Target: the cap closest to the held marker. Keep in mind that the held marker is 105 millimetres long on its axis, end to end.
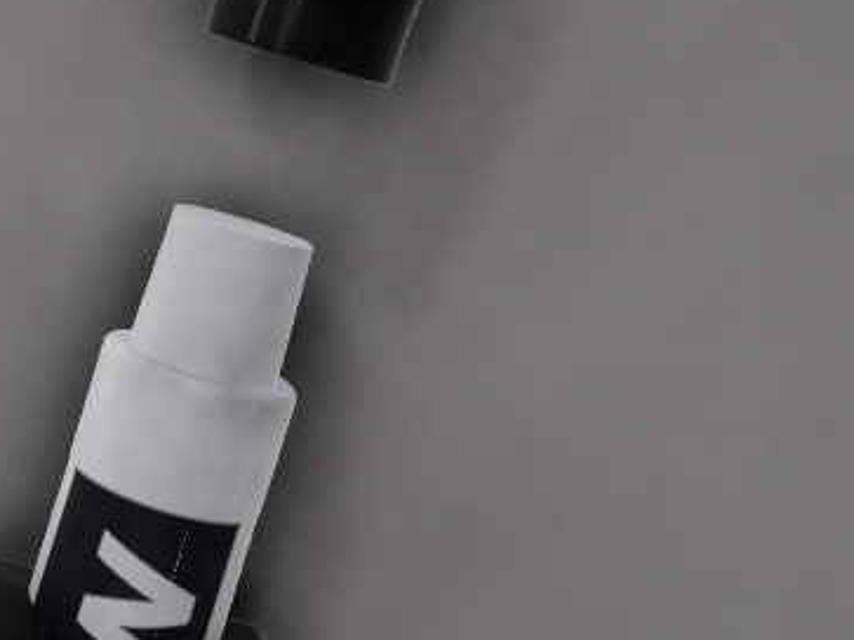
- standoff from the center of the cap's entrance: 14.5 mm
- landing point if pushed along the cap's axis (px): (296,59)
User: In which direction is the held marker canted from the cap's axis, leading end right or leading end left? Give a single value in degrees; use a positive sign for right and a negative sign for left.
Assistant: 0
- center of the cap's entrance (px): (296,59)
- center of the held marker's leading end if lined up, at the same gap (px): (243,227)
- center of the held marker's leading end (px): (244,225)
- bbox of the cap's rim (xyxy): [218, 35, 375, 82]
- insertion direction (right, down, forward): [0.28, -0.95, -0.13]
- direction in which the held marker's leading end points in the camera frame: [0.28, -0.95, -0.13]
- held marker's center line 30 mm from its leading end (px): (141,557)
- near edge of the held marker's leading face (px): (242,233)
